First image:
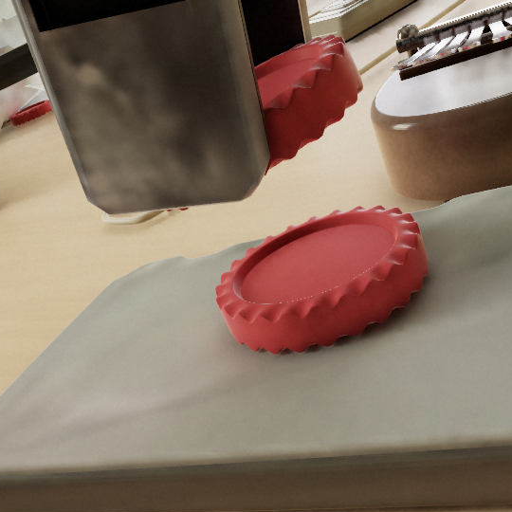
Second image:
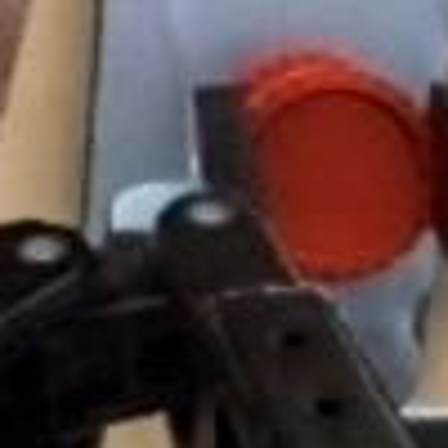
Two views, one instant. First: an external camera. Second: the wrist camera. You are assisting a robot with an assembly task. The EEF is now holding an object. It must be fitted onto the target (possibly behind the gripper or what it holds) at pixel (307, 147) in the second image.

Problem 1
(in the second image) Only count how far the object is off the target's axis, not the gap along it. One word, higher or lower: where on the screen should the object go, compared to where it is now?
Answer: lower
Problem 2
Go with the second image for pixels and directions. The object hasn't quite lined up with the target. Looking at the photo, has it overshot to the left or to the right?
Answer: It has overshot to the left.
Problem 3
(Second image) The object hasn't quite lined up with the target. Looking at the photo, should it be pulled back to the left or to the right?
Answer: It should be pulled back to the right.
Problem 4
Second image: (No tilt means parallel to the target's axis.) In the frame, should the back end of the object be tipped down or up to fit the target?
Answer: down
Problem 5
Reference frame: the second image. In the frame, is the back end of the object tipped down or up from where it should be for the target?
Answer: up
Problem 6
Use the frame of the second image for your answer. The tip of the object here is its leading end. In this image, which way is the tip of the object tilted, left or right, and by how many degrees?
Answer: Right, 3 degrees
